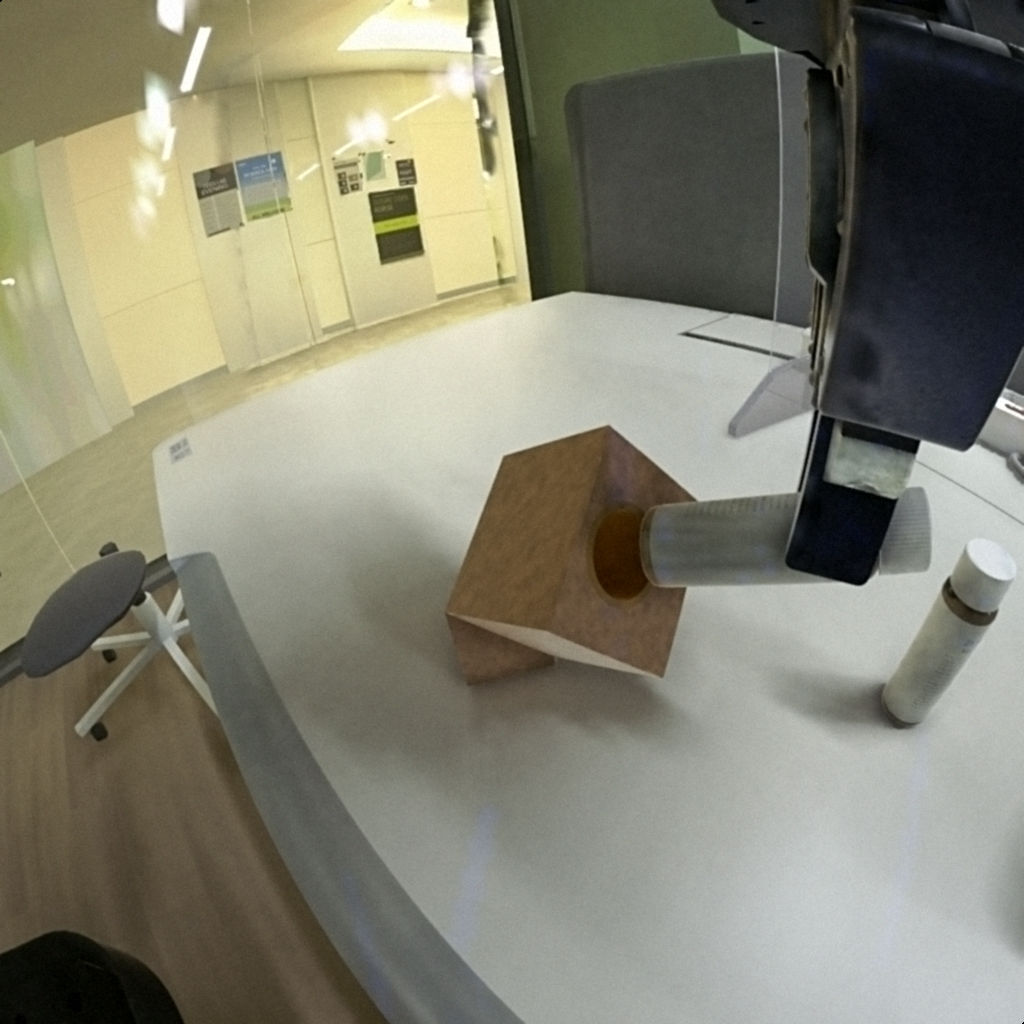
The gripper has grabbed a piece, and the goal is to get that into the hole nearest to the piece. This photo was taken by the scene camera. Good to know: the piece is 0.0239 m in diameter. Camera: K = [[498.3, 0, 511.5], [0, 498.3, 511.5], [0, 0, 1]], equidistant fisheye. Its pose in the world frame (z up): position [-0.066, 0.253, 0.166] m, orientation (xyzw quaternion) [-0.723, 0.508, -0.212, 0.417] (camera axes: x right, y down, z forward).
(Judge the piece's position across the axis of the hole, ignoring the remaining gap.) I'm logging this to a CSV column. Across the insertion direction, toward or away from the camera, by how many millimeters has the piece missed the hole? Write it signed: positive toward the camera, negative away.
-6

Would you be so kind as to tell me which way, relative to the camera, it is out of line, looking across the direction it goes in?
Away from the camera

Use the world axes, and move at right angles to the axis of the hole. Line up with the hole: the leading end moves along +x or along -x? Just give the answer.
-x

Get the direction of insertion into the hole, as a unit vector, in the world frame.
[0.32, 0.83, -0.45]

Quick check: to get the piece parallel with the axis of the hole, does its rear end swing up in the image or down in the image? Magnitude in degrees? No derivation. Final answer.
1 degree down

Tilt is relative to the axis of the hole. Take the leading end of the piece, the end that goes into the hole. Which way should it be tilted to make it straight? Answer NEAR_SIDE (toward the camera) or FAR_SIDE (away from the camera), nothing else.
FAR_SIDE

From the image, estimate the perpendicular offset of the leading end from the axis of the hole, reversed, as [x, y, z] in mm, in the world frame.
[-5.7, 2.7, 0.9]

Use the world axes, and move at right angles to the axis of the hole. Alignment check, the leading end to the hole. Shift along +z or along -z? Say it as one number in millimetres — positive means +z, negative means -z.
1

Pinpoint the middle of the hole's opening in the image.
(625, 554)

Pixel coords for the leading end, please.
(654, 546)

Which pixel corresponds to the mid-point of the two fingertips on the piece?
(827, 541)

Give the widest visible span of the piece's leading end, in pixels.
79

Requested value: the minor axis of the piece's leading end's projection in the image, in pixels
31

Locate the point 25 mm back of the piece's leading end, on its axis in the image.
(736, 542)

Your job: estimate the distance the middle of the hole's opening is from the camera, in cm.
14.7 cm

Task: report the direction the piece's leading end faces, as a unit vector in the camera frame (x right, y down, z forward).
[-0.77, 0.08, 0.63]

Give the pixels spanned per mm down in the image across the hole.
3.4

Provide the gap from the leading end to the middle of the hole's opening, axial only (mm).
6

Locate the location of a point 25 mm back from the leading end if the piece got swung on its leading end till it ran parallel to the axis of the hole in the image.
(727, 543)

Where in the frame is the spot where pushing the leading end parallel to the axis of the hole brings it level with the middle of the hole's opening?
(638, 547)
